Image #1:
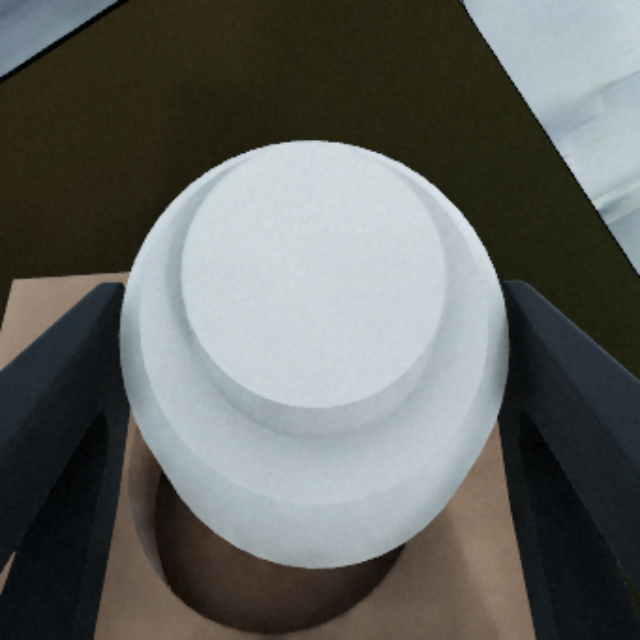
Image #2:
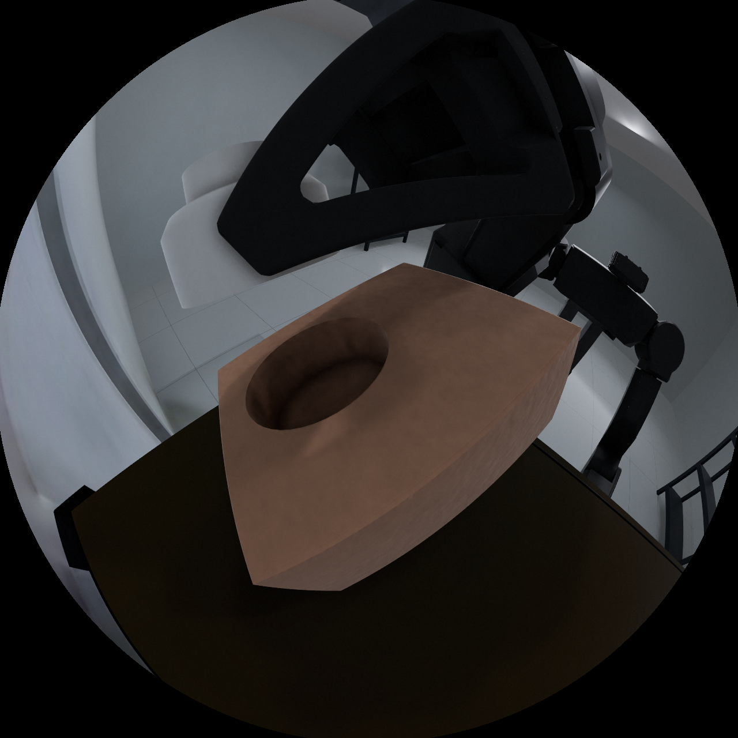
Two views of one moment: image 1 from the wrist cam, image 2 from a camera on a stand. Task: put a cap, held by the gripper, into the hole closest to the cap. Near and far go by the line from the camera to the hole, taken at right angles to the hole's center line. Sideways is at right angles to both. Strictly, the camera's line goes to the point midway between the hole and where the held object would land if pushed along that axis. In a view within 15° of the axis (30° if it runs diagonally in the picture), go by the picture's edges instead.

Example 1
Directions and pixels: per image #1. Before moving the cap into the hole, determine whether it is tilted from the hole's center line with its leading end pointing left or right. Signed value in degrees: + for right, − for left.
-1
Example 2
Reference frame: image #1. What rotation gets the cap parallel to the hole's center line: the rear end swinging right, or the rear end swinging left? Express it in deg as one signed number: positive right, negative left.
-1
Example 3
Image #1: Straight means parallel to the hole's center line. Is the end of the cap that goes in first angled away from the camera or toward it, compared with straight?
away
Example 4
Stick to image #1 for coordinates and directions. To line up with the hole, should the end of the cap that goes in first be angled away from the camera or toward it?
toward
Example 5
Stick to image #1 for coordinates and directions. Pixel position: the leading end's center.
(313, 363)
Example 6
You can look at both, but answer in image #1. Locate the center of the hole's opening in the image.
(274, 453)
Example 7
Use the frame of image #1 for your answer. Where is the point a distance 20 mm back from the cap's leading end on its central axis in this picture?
(311, 310)
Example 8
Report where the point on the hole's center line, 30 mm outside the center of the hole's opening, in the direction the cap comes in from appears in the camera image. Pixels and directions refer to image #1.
(251, 367)
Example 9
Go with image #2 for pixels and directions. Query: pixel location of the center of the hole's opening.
(311, 364)
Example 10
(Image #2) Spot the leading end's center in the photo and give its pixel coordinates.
(259, 271)
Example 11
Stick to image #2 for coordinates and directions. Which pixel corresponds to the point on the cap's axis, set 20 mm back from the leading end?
(241, 204)
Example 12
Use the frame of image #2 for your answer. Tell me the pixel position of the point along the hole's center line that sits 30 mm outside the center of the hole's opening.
(263, 277)
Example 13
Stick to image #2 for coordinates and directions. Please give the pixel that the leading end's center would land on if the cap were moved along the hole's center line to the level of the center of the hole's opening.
(304, 352)
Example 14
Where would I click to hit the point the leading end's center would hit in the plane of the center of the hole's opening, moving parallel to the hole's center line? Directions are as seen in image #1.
(325, 451)
